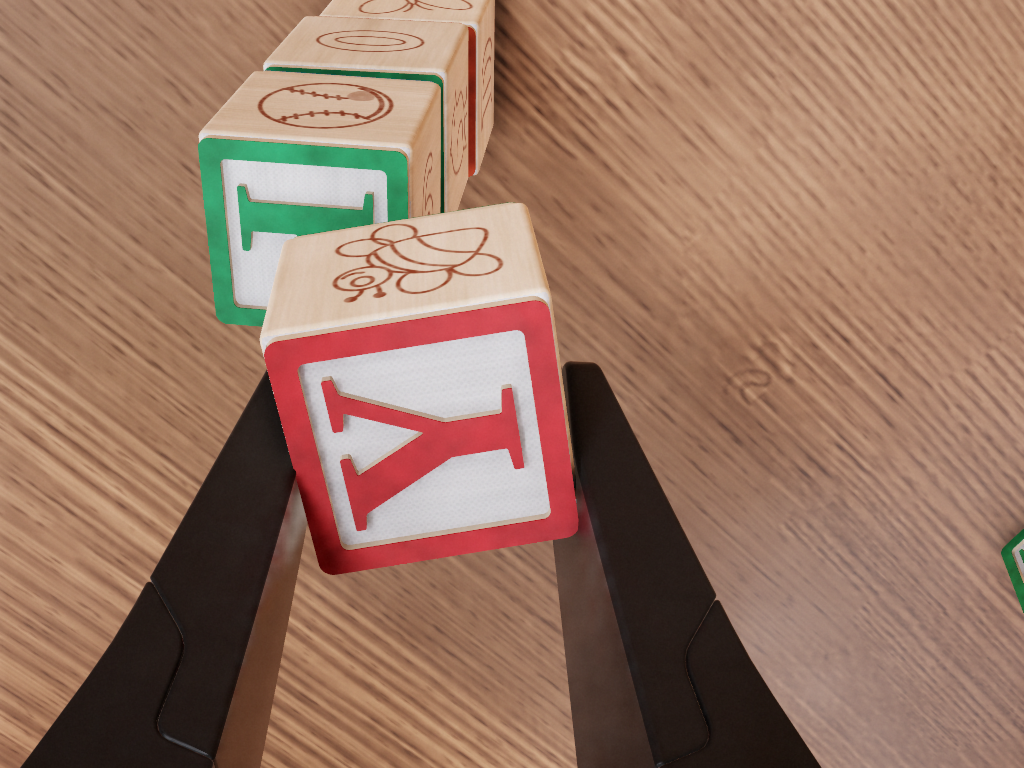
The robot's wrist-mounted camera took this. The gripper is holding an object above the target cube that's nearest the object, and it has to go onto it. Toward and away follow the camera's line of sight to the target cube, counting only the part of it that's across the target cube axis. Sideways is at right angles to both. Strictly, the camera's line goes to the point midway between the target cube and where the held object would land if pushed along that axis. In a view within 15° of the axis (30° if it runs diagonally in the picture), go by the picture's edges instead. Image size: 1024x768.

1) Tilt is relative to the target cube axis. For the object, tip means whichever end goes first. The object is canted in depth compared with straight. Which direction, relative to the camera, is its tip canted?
Away from the camera
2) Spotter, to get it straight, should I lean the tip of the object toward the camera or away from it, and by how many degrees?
Toward the camera, 8°
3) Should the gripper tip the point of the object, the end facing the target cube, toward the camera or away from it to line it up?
Toward the camera
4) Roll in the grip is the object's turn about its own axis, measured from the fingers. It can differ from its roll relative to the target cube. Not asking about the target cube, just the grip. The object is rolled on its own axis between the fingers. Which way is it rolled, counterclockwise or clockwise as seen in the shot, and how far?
Counterclockwise, 13°
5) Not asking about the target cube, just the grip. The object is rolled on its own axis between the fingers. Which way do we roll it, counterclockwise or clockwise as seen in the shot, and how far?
Clockwise, 13°
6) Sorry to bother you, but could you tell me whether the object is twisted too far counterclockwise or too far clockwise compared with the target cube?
Counterclockwise
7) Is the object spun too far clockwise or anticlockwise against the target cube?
anticlockwise
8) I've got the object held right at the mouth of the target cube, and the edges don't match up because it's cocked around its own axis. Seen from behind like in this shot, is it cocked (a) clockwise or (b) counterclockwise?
b
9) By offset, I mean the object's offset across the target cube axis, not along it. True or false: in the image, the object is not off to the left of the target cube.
True
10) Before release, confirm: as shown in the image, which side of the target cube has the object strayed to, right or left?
Right
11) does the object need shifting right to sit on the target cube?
no
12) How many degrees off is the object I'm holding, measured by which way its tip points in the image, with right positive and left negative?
-7°
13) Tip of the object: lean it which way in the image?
Right
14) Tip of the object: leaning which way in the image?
Left
